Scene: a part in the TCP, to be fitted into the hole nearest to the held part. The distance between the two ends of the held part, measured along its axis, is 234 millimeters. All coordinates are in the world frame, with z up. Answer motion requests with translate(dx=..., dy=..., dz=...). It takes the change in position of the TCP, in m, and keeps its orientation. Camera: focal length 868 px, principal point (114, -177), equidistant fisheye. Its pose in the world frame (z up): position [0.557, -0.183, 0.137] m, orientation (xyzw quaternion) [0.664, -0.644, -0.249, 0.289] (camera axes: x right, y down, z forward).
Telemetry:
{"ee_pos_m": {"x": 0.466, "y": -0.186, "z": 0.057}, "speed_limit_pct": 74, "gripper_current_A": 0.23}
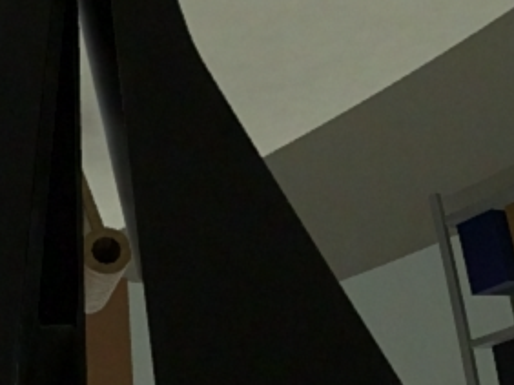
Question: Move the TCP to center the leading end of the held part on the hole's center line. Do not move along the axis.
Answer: translate(dx=0.001, dy=0.013, dz=-0.010)

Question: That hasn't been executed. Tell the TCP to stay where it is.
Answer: translate(dx=0.000, dy=0.000, dz=0.000)
